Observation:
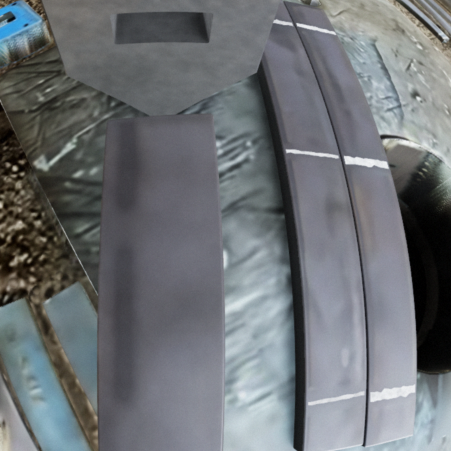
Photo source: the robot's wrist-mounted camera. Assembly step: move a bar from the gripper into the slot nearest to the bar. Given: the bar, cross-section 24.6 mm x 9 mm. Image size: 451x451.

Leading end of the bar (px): (160, 125)
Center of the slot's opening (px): (161, 27)
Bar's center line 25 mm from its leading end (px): (161, 220)
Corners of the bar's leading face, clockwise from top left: (106, 119), (213, 112), (211, 134), (114, 139)
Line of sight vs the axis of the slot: 36°
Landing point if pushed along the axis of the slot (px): (157, 42)
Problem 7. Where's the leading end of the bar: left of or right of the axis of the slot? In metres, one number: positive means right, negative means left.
-0.0016
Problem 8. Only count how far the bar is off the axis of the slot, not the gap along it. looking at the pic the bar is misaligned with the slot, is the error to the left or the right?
to the left
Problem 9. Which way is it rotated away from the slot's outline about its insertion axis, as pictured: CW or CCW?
CCW
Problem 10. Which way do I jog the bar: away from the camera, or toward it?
toward
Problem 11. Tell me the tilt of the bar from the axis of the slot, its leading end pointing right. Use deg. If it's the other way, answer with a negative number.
+1
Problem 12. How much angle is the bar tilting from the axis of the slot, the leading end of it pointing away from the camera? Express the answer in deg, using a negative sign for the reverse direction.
0
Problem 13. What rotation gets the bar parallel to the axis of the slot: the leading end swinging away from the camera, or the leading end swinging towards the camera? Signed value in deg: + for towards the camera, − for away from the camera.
0
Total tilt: 1°
